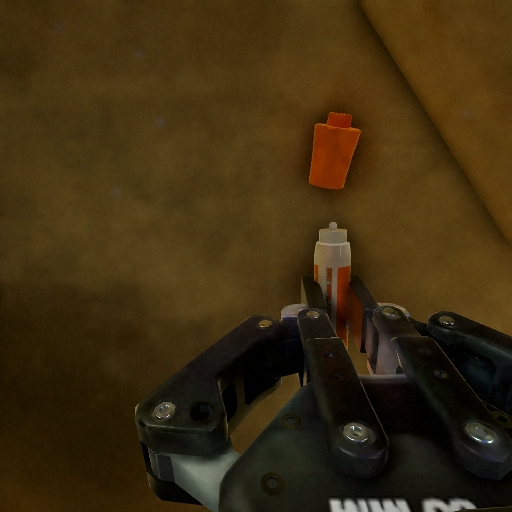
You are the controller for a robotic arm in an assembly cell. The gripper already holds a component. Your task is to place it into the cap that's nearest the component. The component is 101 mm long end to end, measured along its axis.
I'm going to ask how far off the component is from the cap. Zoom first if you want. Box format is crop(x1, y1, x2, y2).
crop(220, 160, 400, 340)
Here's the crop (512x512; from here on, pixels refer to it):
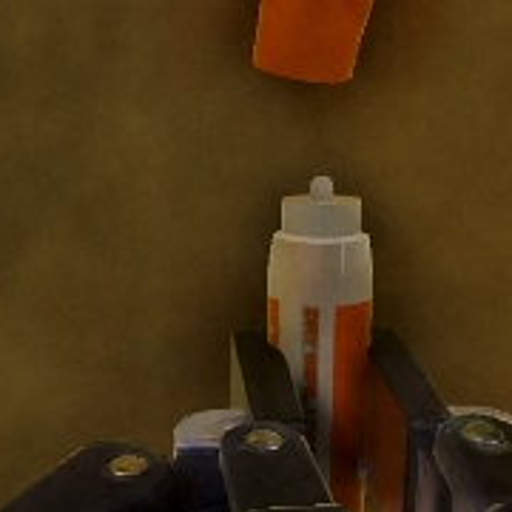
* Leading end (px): (321,175)
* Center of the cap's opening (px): (301,68)
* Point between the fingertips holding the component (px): (308,376)
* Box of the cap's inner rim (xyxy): [257, 56, 346, 81]
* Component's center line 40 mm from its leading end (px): (316,405)
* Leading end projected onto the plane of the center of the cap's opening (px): (346,73)
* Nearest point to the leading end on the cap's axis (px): (279,171)
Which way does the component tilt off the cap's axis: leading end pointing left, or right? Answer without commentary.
Left
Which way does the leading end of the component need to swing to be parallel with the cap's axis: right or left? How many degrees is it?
Right, 11°
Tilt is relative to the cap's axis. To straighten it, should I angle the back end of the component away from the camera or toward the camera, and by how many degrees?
Away from the camera, 12 degrees
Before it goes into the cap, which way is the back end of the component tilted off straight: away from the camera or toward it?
The back end is tilted 12° toward the camera.
